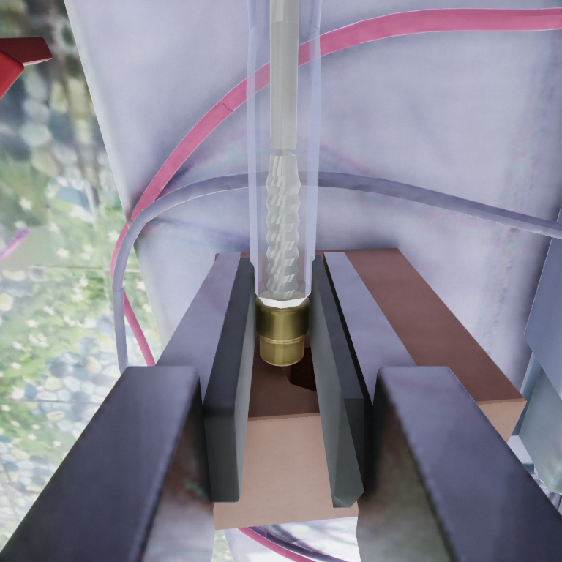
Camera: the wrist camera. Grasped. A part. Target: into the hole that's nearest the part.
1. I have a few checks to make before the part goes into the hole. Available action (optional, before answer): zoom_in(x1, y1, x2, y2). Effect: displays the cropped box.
zoom_in(120, 160, 430, 470)
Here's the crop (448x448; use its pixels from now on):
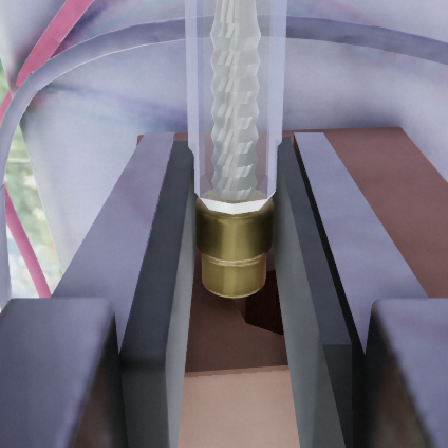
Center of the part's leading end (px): (233, 284)
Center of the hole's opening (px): (279, 299)
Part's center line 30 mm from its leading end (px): (234, 78)
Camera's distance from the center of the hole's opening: 8.3 cm
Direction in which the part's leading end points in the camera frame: [0.00, 0.93, 0.36]
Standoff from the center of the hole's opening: 2.3 mm
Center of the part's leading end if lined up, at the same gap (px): (280, 287)
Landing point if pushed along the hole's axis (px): (233, 296)
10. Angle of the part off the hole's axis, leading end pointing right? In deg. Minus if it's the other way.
+1
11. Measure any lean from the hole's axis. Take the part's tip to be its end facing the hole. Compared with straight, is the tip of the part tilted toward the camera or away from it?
The tip is tilted 9° toward the camera.
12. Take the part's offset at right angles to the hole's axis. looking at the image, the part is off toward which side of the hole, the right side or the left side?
the left side
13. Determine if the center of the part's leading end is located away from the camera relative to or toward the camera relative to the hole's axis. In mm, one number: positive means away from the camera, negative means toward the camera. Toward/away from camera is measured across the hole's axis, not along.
+0.1
